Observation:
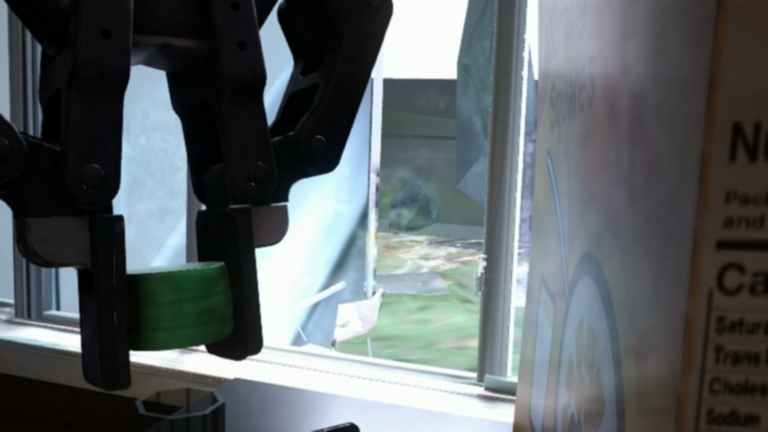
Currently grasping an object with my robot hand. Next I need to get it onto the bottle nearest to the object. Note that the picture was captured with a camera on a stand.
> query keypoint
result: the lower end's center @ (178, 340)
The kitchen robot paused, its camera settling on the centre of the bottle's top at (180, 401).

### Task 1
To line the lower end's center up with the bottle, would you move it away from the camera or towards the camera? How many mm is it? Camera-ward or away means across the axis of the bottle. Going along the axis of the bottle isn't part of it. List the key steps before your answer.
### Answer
Lower end at (178, 340), bottle at (180, 401)
Gap along the axis ≈ 15.0 mm
Pushed straight on, it lands at (178, 401)
Its miss has a component of 0.2 px towards the camera
Scale that way ≈ 1.54 px/mm
Offset = 0.2 / 1.54 = 0.1 mm
Answer: 0.1 mm away
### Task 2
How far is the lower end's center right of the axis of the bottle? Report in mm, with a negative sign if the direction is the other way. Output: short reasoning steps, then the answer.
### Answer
Lower end at (178, 340), bottle at (180, 401)
Gap along the axis ≈ 15.0 mm
Pushed straight on, it lands at (178, 401)
Its miss has a component of 2.0 px left
Scale that way ≈ 4.35 px/mm
Offset = 2.0 / 4.35 = 0.5 mm
Answer: -0.5
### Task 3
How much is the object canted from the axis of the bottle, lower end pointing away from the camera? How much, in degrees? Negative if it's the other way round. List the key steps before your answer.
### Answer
Lower end at (178, 340)
10 mm back along its center line: (175, 298)
If it were straight, that would be at (179, 299)
The difference has a component of 1.1 px away from the camera
At about 0.97 px/mm, that's 1.1 / 0.97 = 1.1 mm
Its upper end leans asin(1.1 / 10) = 6° that way, so its lower end points towards the camera
Answer: -6
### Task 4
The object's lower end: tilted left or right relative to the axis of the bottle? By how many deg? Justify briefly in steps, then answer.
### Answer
Lower end at (178, 340)
10 mm back along its center line: (175, 298)
If it were straight, that would be at (179, 299)
The difference has a component of 4.1 px left
At about 4.41 px/mm, that's 4.1 / 4.41 = 0.9 mm
Its upper end leans asin(0.9 / 10) = 5° that way, so its lower end points right
Answer: 5° right
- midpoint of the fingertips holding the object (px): (179, 368)
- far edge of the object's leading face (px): (179, 331)
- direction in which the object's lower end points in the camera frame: [0.08, 1.00, 0.03]
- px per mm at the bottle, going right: 4.3
